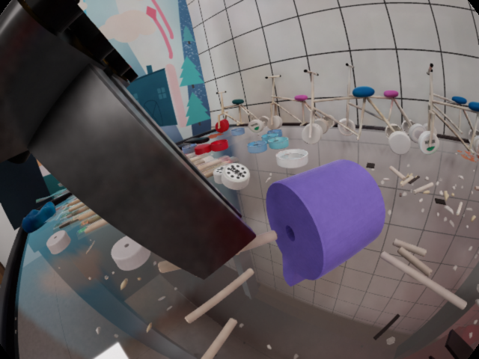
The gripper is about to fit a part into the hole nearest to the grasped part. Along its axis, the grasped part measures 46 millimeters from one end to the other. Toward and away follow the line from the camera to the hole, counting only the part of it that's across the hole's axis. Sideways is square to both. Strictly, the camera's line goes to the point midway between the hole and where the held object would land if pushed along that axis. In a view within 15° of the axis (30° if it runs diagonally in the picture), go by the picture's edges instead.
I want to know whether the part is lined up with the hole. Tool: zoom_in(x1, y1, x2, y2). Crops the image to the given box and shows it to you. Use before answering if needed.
zoom_in(220, 170, 320, 270)
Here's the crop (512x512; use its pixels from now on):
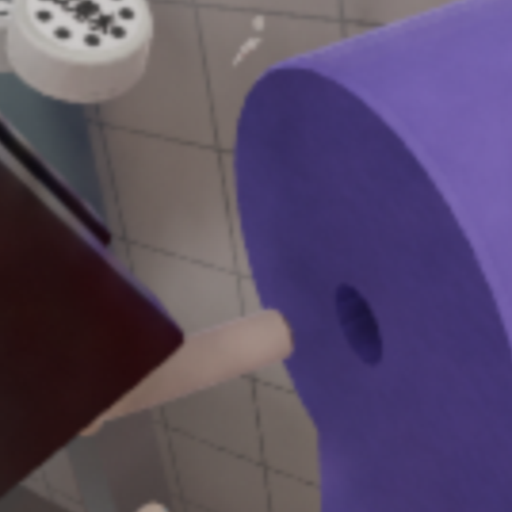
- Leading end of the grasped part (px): [284, 331]
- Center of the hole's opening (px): [358, 324]
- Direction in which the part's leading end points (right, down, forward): [0.93, -0.21, 0.29]
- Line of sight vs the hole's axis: 67.3°
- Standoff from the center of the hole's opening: 5 mm
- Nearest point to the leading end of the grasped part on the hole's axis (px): [300, 350]
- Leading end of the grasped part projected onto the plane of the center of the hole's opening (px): [340, 306]
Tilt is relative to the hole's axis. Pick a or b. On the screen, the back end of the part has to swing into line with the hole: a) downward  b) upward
a
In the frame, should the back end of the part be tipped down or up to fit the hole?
down
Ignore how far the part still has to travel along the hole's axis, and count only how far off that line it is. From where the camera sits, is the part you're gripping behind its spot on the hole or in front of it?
Behind
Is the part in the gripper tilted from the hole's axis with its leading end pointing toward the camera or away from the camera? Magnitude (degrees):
Away, 3.5°
